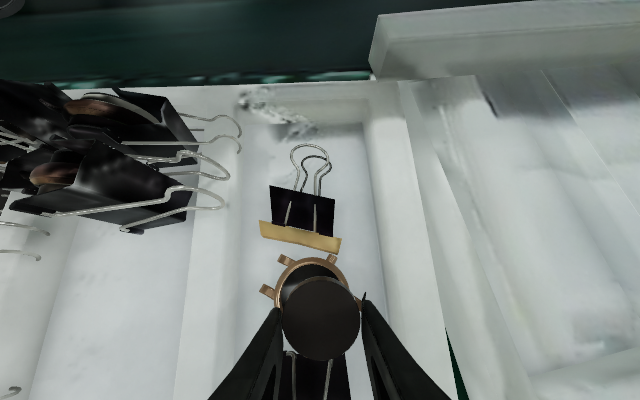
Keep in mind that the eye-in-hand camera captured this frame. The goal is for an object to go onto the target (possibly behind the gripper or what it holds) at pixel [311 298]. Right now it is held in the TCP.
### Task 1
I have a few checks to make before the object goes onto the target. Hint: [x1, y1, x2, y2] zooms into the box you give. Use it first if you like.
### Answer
[230, 220, 410, 400]
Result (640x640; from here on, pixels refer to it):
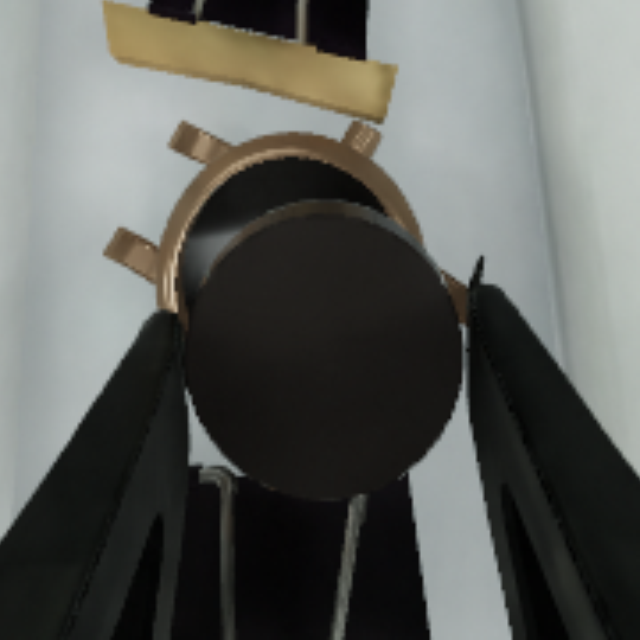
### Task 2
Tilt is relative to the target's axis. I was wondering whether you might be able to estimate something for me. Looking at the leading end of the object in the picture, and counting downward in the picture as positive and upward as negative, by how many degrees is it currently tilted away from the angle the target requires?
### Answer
-14°
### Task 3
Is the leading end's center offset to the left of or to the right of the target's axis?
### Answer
right
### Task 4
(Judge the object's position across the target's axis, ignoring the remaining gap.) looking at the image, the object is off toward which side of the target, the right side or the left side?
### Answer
the right side
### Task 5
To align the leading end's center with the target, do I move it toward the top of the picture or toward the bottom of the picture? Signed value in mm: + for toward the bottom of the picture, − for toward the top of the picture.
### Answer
-4.5
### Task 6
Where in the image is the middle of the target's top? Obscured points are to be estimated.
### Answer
[291, 277]
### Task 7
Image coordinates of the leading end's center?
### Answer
[324, 329]
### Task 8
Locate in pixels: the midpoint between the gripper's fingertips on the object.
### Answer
[325, 330]
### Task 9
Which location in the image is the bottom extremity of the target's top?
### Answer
[289, 431]
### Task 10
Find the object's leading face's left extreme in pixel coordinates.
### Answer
[195, 328]
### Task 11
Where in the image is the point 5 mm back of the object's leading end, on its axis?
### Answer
[324, 349]
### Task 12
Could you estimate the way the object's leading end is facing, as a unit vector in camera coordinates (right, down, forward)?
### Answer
[0.01, 0.04, 1.00]
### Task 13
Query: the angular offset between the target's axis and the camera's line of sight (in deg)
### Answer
9 degrees
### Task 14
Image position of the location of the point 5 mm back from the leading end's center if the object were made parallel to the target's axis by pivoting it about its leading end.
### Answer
[324, 338]
